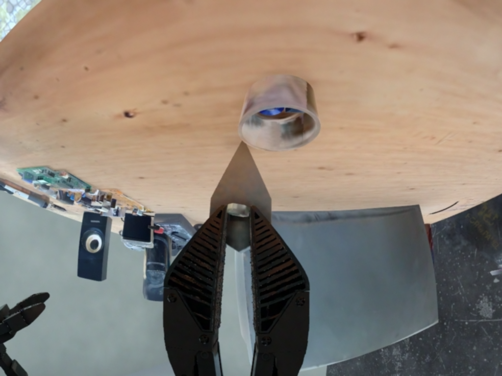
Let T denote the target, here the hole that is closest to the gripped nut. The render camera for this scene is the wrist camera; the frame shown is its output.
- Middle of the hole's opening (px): (240, 215)
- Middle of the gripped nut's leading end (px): (238, 212)
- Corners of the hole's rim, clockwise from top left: (228, 210), (251, 210), (251, 221), (228, 220)
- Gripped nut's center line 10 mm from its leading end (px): (238, 208)
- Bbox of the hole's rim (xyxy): [228, 210, 251, 221]
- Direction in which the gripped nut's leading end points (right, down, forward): [-0.03, 0.29, 0.96]
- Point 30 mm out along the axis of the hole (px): (235, 202)
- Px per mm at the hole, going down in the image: 1.5
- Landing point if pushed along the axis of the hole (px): (239, 215)
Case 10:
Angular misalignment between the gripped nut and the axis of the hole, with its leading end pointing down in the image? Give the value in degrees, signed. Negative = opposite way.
-3
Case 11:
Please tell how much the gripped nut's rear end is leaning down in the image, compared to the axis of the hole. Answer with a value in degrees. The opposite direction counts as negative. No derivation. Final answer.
3
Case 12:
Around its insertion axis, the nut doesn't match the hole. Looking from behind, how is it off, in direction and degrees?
Clockwise by 8°
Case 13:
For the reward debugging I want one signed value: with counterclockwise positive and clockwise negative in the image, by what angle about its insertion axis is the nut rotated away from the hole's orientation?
-8°
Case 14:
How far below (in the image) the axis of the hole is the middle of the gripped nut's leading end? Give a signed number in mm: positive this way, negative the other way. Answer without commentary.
0
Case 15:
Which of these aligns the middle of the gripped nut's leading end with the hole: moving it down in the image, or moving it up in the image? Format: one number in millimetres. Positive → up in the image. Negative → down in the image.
0
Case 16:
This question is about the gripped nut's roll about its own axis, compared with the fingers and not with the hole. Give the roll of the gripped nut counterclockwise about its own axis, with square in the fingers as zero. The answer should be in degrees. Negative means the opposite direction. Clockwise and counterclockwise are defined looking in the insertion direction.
-9
